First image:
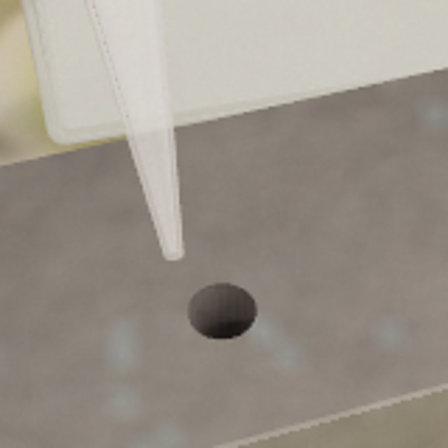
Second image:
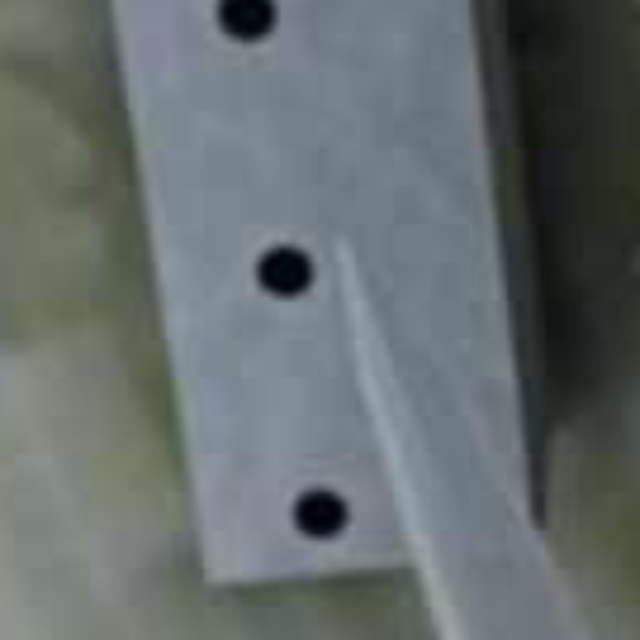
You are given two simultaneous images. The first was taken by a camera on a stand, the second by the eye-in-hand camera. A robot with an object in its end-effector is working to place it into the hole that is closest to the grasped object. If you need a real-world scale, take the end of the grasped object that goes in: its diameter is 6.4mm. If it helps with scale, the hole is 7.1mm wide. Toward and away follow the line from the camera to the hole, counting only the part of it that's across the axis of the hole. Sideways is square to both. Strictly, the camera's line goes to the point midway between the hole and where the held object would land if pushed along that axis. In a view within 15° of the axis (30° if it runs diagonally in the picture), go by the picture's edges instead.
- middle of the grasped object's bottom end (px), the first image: [173, 255]
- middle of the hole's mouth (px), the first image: [222, 311]
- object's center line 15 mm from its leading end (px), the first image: [150, 134]
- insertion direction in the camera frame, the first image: [-0.04, 0.62, 0.78]
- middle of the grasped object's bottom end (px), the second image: [349, 245]
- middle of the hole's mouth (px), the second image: [285, 272]
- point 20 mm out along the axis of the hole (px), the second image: [253, 352]
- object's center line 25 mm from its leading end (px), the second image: [383, 326]
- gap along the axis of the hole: 0 mm
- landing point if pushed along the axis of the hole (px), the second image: [350, 244]
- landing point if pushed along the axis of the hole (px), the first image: [174, 257]
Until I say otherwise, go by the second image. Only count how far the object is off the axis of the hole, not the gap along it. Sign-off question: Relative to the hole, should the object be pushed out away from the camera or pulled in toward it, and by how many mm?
Out away from the camera, 6 mm
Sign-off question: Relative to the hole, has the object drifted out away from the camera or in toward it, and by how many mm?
In toward the camera, 6 mm
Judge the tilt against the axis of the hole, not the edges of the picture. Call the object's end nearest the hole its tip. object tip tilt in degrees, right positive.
-14
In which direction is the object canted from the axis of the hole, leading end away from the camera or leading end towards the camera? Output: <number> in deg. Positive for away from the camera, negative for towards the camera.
10
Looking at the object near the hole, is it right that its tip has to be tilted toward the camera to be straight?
Yes
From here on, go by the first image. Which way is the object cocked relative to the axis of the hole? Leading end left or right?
right
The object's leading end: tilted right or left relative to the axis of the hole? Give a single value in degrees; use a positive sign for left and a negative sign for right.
-6
